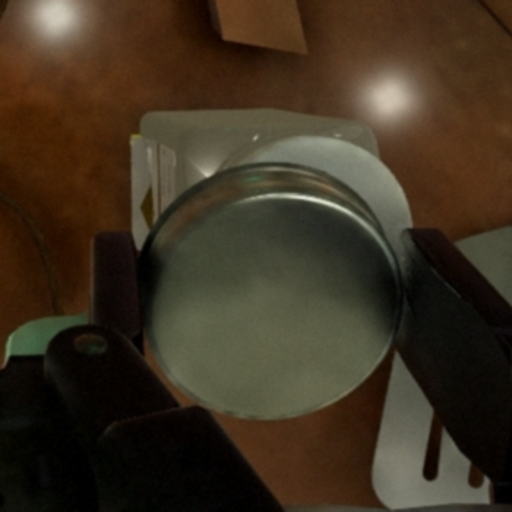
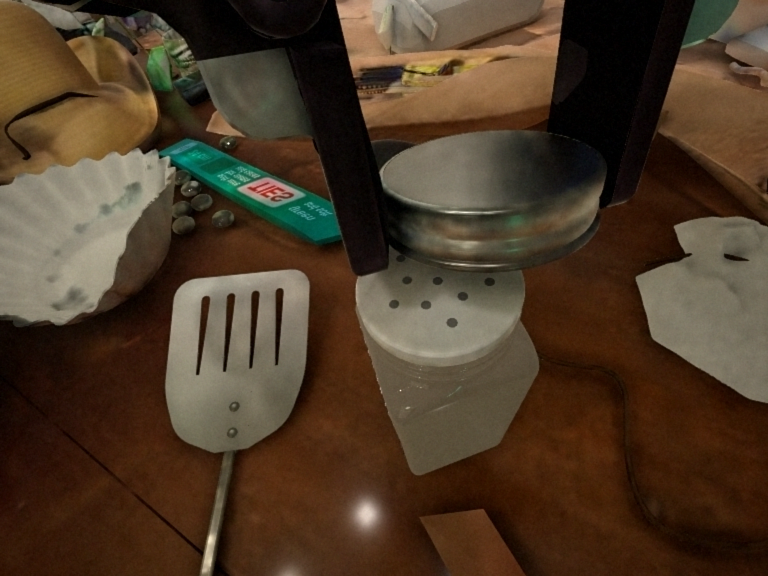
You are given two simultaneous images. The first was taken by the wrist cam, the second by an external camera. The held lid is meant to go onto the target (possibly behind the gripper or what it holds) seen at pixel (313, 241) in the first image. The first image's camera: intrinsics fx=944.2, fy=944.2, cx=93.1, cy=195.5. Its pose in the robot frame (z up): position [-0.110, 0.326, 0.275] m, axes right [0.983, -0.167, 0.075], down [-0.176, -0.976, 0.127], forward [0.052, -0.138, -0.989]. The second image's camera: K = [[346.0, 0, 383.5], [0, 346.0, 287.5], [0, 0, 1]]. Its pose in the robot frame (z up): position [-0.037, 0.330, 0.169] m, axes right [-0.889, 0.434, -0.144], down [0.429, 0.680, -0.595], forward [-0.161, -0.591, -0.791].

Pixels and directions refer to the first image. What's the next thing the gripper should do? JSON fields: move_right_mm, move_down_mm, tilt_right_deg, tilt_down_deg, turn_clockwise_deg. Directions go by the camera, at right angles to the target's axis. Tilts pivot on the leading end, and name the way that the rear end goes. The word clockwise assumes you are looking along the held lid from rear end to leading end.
{"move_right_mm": 12.5, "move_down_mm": -4.9, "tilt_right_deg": 4, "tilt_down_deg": -14, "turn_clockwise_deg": 0}
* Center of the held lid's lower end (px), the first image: (262, 281)
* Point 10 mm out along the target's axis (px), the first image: (330, 251)
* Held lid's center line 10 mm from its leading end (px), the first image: (272, 308)
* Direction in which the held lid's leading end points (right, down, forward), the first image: [-0.01, -0.36, 0.93]
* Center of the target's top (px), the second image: (436, 279)
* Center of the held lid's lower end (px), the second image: (481, 212)
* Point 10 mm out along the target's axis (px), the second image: (435, 249)
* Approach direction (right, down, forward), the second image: [0.14, 0.60, 0.79]
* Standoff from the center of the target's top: 11.3 mm
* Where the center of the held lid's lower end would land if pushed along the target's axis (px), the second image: (477, 248)
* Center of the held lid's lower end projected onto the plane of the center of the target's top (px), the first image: (246, 268)
